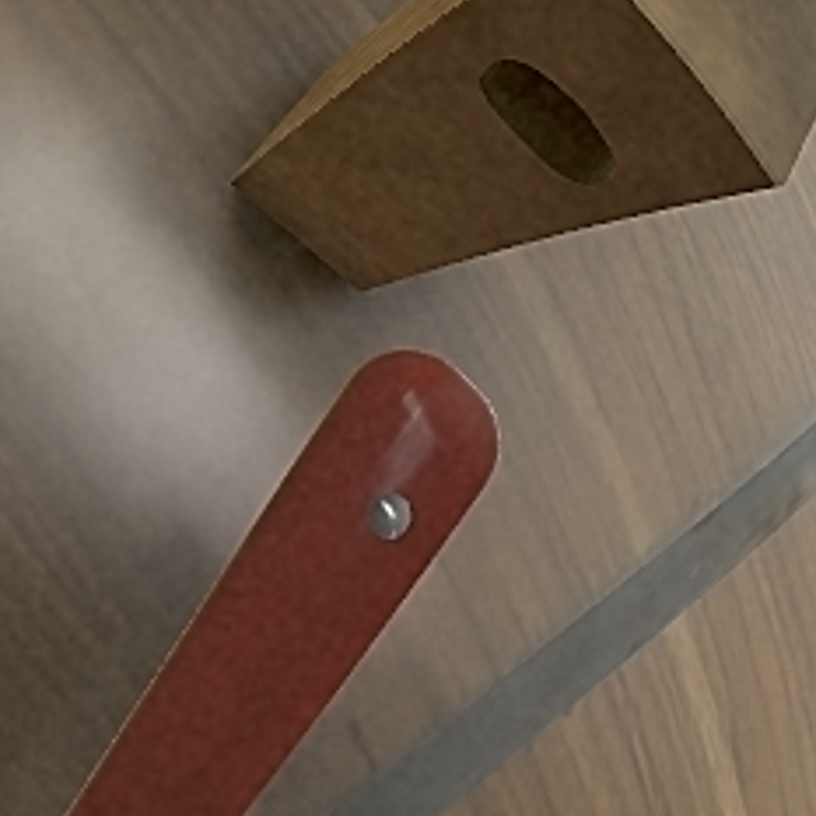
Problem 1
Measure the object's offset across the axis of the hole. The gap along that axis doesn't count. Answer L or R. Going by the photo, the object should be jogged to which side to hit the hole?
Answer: L
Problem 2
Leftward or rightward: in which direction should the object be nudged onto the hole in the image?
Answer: Leftward
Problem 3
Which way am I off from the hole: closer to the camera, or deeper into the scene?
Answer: Deeper into the scene.
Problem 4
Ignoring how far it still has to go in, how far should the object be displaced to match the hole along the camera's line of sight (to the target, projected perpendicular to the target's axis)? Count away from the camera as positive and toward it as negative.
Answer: -1 mm
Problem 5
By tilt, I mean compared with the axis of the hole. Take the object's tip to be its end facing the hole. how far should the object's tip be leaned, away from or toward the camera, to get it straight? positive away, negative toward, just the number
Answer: +4°
